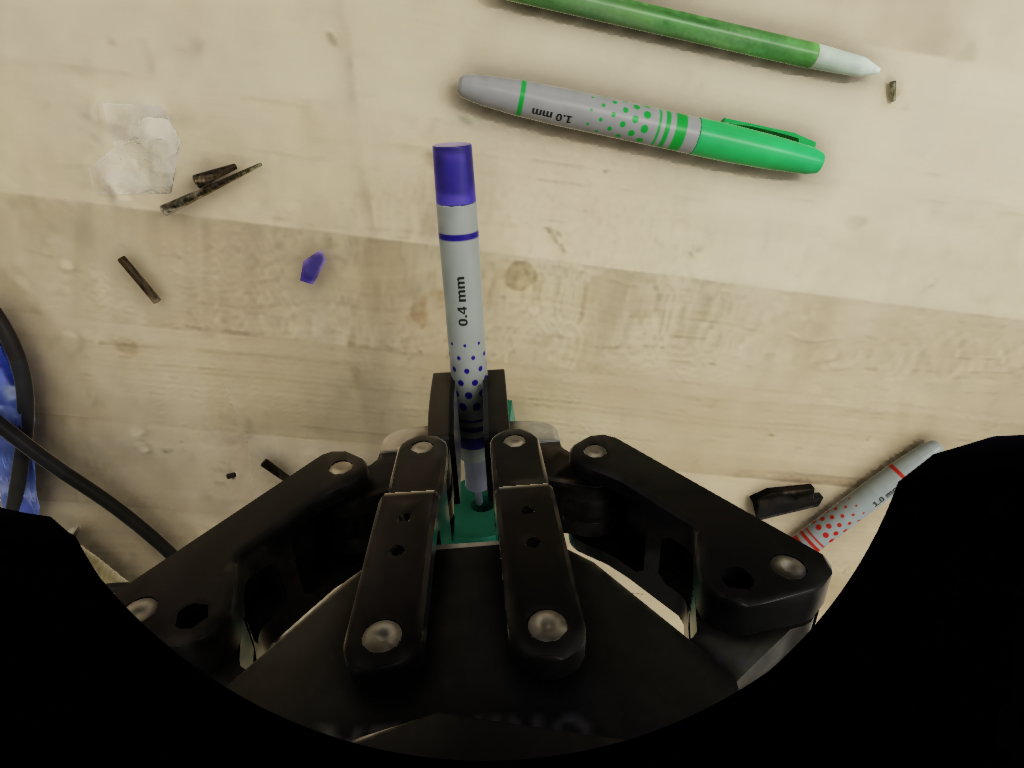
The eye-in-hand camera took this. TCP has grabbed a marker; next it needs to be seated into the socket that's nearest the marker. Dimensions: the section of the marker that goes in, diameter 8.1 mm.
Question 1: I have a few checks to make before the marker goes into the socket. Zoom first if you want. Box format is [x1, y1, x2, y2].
[420, 420, 540, 540]
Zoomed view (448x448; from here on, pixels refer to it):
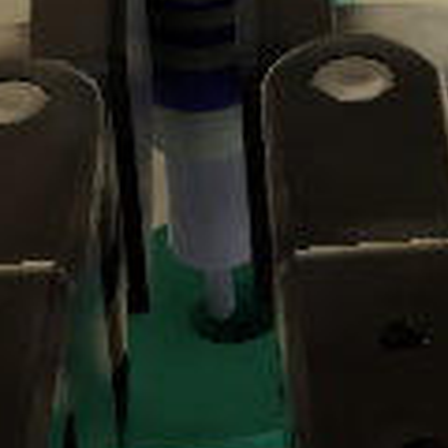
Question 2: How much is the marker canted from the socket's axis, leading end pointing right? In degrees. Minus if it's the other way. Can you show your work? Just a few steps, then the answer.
Leading end at (221, 316)
30 mm back along its center line: (200, 31)
If it were straight, that would be at (158, 27)
The difference has a component of 40.0 px right
At about 12.01 px/mm, that's 40.0 / 12.01 = 3.3 mm
Its tail end leans asin(3.3 / 30) = 6° that way, so its leading end points left
Final answer: -6
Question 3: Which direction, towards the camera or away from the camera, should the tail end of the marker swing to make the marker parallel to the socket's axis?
away
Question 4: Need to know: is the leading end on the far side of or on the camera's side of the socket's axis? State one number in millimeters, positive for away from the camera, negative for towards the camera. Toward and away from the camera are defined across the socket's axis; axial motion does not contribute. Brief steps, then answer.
Leading end at (221, 316), socket at (238, 312)
Gap along the axis ≈ 0.0 mm
Pushed straight in, it lands at (221, 316)
Its miss has a component of 0.2 px towards the camera
Scale that way ≈ 6.61 px/mm
Offset = 0.2 / 6.61 = 0.0 mm
Final answer: 0.0
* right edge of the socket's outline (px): (287, 300)
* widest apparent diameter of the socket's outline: 100 px
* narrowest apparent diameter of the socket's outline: 59 px
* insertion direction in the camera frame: [0.15, 0.89, 0.43]
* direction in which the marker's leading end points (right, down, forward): [0.03, 0.88, 0.47]
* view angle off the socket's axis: 54 degrees
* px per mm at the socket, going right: 11.2
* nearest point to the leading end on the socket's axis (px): (238, 312)
